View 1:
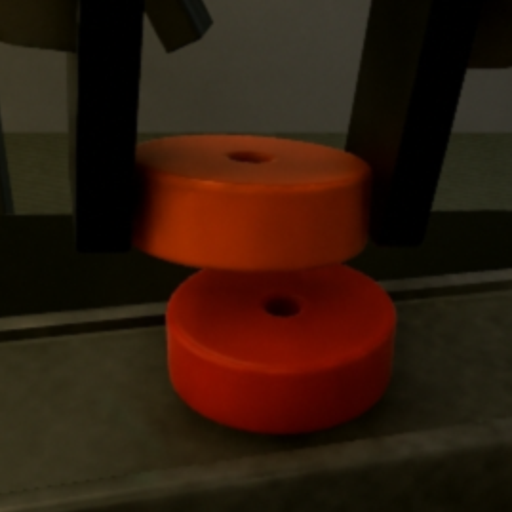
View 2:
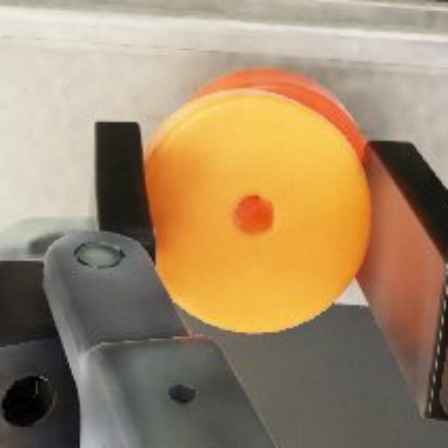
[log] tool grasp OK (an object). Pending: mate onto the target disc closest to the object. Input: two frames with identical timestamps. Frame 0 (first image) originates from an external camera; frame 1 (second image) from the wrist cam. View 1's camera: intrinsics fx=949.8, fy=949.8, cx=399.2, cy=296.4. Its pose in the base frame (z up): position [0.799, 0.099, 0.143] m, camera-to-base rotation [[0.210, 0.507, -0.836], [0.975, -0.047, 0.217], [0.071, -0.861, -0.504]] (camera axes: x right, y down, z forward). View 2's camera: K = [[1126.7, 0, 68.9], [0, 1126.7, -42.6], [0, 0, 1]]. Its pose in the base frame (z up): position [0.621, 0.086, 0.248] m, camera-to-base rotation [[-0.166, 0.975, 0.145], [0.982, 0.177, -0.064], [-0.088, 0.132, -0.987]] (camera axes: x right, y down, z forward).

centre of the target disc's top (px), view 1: [283, 303]
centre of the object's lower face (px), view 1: [247, 237]
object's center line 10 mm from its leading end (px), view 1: [250, 167]
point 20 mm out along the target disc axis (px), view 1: [284, 179]
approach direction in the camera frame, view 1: [-0.07, 0.86, 0.50]
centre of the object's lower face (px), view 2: [242, 200]
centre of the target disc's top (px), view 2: [268, 185]
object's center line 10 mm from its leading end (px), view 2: [253, 212]
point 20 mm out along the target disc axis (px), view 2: [280, 231]
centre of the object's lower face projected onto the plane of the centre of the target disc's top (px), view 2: [238, 176]
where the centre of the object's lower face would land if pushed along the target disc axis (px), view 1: [248, 303]
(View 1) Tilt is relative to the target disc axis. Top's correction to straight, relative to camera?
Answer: 11° toward the camera.
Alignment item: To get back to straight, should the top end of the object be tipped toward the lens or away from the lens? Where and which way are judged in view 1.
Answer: The top end should be tipped 11° toward the lens.
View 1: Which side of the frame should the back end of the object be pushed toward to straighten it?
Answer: Left
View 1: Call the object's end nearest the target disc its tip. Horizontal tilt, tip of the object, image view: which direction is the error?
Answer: Left
